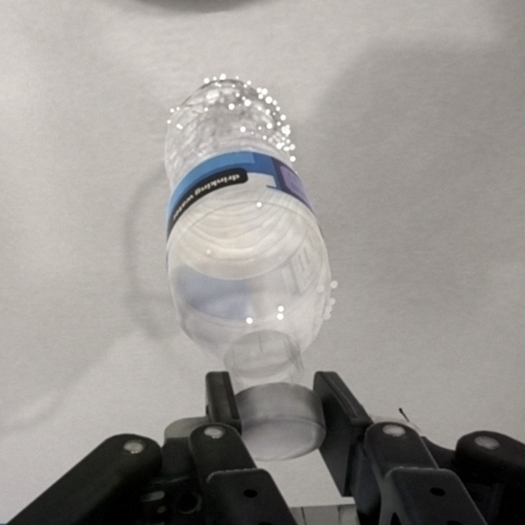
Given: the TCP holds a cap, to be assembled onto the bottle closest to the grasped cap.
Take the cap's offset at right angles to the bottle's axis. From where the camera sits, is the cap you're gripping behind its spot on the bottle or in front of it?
Behind

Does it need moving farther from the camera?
No.

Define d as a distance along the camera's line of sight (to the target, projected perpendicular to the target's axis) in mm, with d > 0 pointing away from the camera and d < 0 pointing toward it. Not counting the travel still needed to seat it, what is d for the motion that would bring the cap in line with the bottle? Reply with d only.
-4.5

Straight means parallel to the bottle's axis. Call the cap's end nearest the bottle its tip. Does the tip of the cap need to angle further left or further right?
Further left

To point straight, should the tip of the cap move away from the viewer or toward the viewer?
away

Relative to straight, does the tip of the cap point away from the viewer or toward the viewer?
toward

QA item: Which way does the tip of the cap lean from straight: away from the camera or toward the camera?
The tip leans 10.7° toward the camera.
